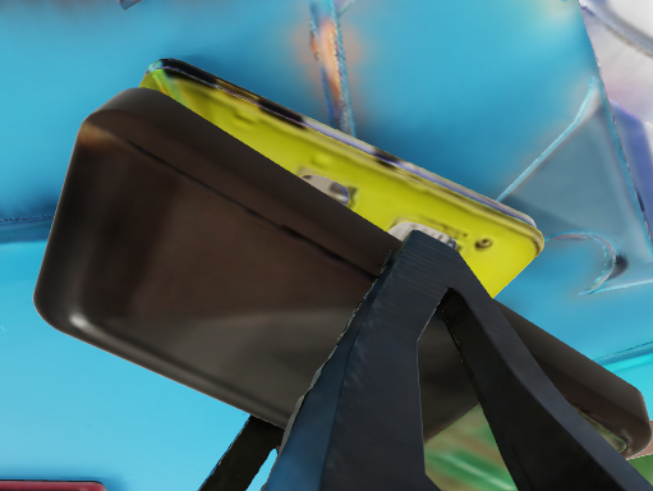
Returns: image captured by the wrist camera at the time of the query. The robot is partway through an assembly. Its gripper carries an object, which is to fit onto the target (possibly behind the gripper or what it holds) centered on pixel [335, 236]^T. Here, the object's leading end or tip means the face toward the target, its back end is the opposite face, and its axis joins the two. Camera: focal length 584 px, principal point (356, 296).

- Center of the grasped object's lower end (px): (351, 338)
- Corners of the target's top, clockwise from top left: (145, 65), (556, 238), (450, 340), (97, 233)
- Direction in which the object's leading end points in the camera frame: [0.15, -0.69, 0.71]
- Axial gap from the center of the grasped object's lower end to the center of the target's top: 37.1 mm
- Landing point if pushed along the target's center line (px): (344, 234)

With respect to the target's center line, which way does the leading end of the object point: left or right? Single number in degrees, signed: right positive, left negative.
12

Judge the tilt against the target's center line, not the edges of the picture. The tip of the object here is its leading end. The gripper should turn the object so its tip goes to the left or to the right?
So the tip goes to the left.

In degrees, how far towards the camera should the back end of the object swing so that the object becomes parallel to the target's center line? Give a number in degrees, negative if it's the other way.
-5

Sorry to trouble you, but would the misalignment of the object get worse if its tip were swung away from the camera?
Yes

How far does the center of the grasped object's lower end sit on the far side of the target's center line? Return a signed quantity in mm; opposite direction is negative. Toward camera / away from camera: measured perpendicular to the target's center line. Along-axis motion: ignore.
-0.4

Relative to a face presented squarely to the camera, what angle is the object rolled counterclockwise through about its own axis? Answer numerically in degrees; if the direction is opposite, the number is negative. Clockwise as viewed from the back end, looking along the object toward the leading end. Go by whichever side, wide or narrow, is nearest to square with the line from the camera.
-25

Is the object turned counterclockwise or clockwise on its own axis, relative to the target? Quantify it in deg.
Clockwise, 4 deg

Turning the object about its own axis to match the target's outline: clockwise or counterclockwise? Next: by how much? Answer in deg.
Counterclockwise, 4 deg
